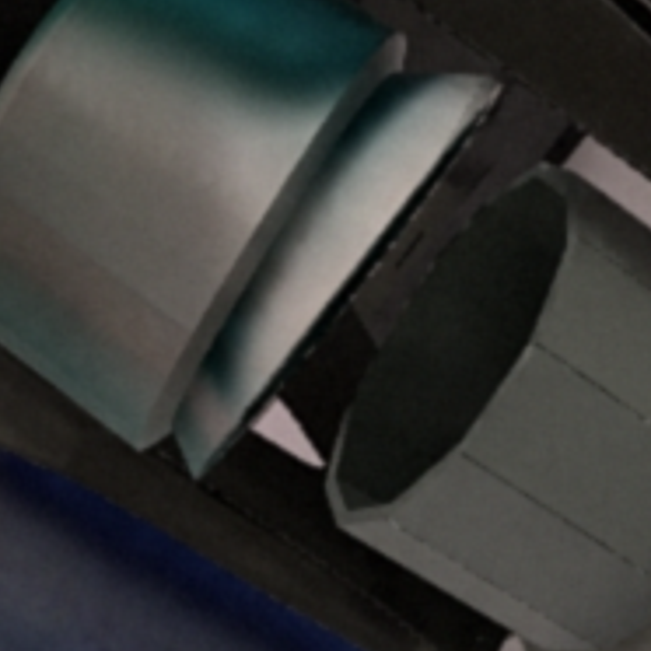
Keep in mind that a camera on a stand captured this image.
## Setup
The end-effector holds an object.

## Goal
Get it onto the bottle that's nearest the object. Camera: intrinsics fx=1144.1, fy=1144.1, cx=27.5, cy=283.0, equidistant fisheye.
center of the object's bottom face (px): [360, 277]
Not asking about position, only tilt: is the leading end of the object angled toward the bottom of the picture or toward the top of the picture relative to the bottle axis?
down
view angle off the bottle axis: 71.5°
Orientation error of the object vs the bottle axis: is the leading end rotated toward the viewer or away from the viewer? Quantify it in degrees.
toward, 14.8°
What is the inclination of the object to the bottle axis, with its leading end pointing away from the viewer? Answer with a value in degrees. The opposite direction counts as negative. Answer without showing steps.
-14.8
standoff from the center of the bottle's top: 8 mm
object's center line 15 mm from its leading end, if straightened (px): [185, 166]
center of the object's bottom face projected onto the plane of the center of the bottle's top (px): [447, 333]
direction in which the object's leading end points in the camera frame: [0.75, 0.62, -0.25]
